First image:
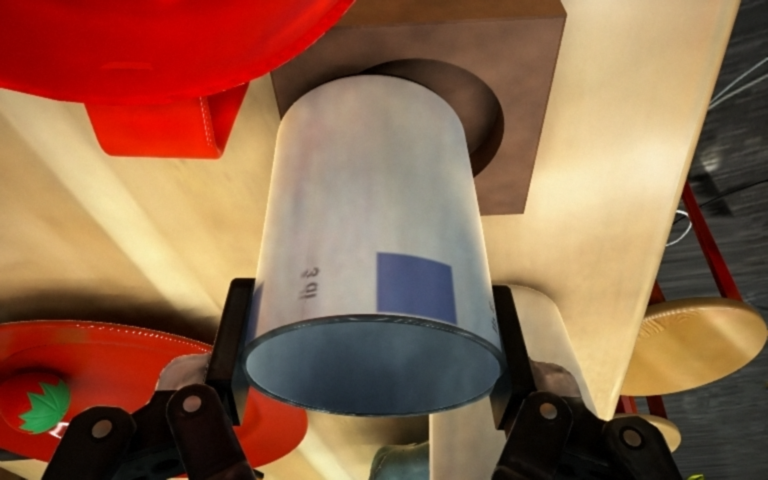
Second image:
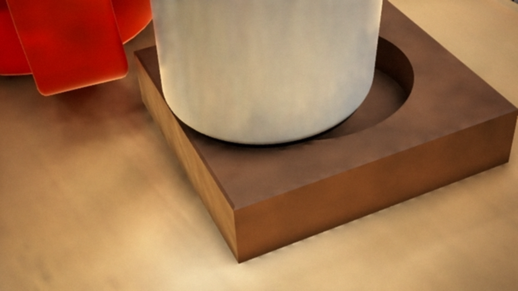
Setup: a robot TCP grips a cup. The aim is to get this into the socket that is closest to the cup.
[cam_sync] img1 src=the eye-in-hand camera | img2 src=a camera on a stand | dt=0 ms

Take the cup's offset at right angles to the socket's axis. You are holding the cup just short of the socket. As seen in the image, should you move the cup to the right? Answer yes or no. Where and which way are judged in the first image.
Yes
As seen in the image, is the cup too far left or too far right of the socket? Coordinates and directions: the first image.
Too far left
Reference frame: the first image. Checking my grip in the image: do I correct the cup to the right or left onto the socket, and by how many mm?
Right, 15.1 mm
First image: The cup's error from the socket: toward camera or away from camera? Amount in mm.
Toward camera, 0.8 mm.
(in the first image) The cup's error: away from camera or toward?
Toward the camera.
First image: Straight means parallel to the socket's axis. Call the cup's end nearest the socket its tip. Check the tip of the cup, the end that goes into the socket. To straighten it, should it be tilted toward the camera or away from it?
Away from it
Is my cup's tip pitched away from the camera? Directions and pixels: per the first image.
No.
